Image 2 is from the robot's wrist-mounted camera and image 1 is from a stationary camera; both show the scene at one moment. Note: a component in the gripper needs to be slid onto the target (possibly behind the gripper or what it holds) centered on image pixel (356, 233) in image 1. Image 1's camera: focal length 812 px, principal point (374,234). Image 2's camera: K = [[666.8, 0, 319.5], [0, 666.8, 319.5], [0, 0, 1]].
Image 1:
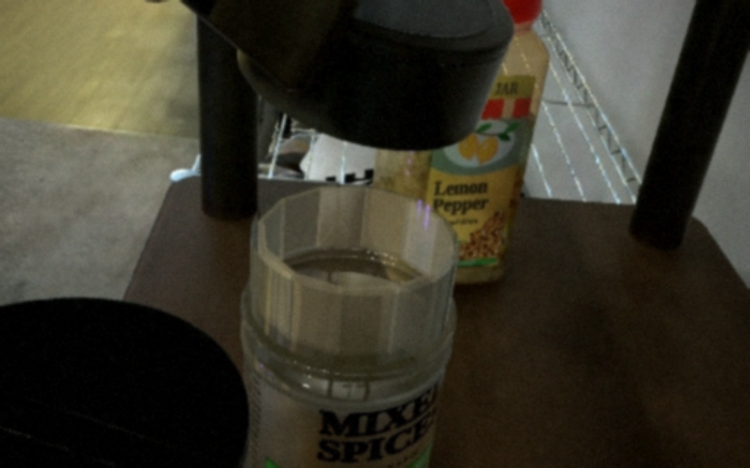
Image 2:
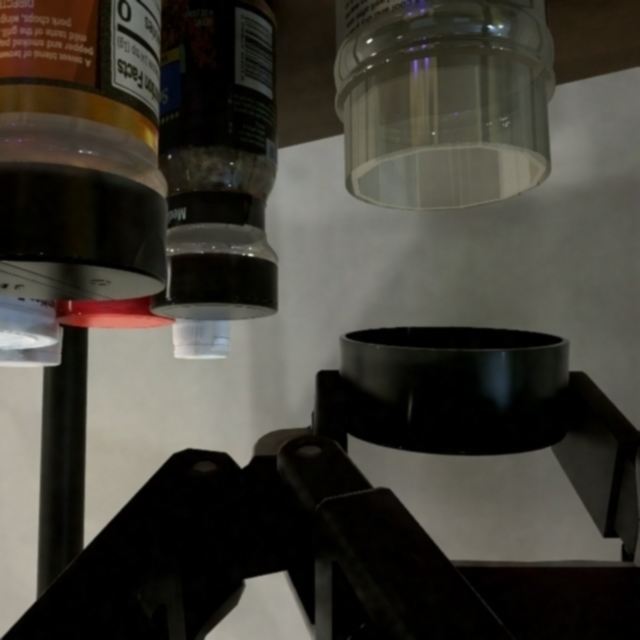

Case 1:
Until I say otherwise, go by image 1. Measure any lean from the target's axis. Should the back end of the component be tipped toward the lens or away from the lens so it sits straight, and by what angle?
Away from the lens, 6°
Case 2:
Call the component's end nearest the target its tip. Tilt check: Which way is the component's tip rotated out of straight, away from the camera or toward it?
The tip is rotated 6° away from the camera.
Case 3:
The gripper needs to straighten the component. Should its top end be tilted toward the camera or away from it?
away
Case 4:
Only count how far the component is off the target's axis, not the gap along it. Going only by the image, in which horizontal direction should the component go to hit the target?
Rightward
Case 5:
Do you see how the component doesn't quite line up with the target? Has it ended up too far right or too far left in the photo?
It's ended up too far left.
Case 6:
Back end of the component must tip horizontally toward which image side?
Left
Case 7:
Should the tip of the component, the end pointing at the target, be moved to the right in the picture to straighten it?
Yes
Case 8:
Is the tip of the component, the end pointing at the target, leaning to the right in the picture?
No
